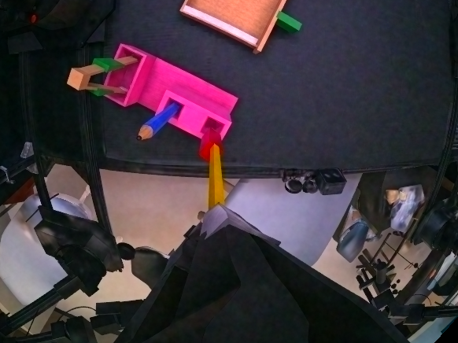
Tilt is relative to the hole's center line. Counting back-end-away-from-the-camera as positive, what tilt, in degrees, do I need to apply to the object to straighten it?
3 degrees
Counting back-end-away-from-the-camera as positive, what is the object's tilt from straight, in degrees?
-3 degrees
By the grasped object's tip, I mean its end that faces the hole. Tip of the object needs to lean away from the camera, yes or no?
No
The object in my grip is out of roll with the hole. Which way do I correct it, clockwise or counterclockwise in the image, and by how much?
Counterclockwise, by 11°.
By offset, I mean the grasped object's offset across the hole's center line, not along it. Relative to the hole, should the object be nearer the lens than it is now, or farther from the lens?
Nearer
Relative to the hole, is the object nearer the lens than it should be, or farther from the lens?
Farther
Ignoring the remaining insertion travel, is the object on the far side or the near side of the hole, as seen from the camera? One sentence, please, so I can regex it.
It is on the far side.
